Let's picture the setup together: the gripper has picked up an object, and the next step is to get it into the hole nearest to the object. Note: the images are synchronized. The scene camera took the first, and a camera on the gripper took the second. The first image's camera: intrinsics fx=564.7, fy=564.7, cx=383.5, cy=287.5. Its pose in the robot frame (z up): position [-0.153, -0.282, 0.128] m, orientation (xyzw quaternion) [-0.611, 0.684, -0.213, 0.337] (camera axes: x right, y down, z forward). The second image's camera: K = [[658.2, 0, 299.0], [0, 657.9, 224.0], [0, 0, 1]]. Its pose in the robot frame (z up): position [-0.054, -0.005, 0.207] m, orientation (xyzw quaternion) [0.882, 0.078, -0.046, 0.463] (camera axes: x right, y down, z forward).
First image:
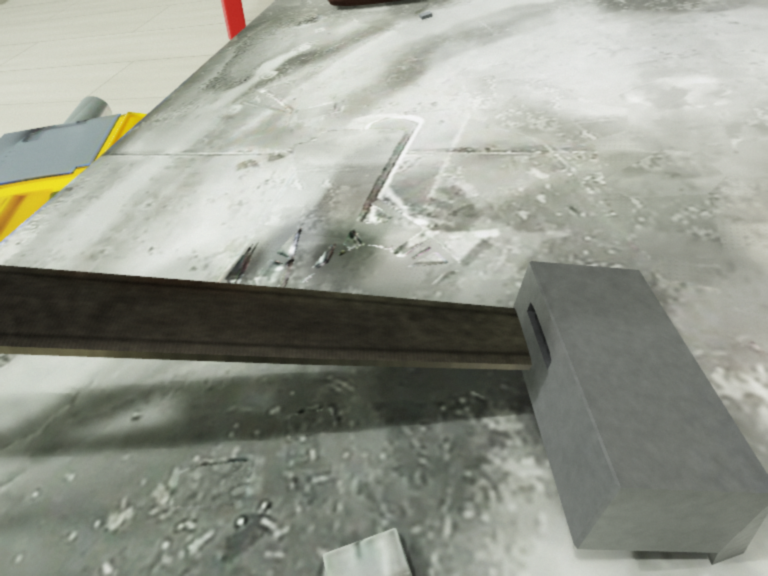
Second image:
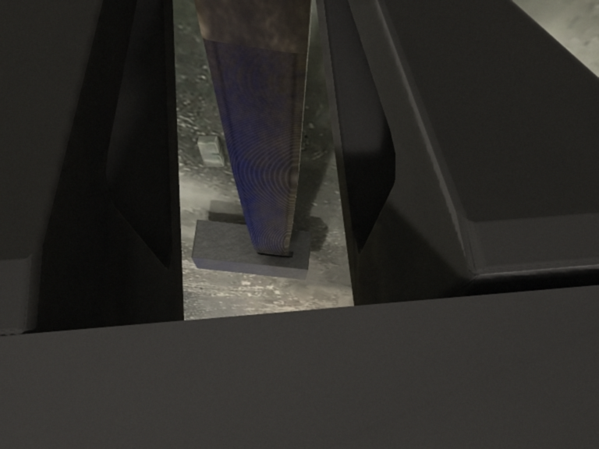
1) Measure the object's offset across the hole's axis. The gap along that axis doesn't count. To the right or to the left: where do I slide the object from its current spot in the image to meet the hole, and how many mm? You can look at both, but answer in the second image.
To the right, 1.9 mm
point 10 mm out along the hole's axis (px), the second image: [274, 248]

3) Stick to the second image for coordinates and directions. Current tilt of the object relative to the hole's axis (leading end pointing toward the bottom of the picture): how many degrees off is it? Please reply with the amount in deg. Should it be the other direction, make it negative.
0
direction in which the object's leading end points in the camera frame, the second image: [-0.02, 0.26, 0.97]
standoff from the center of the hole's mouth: 4.5 mm
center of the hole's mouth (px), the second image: [274, 253]
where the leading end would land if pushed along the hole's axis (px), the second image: [271, 253]
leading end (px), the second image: [271, 251]
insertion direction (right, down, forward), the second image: [-0.04, 0.27, 0.96]

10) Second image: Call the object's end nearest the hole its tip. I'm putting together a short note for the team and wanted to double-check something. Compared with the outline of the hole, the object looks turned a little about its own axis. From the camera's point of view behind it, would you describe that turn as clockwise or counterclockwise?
Clockwise

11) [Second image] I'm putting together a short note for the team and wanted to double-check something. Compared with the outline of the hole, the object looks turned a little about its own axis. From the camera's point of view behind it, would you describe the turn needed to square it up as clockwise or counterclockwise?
Counterclockwise
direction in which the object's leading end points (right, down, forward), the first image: [0.99, 0.07, 0.12]
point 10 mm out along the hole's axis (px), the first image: [496, 330]

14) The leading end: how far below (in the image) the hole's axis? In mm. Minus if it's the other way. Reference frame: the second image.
+0.1
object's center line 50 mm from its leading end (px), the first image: [297, 322]
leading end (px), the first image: [522, 337]
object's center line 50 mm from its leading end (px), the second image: [269, 226]
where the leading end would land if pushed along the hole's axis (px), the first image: [541, 338]
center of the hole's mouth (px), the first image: [538, 333]

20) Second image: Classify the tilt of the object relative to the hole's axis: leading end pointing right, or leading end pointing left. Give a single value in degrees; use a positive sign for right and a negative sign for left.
+1

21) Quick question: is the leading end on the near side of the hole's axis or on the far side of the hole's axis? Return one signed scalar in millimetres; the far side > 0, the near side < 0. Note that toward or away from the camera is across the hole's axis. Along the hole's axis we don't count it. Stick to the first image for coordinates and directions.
-1.6

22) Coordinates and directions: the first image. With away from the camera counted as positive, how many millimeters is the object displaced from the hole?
-1.6 mm
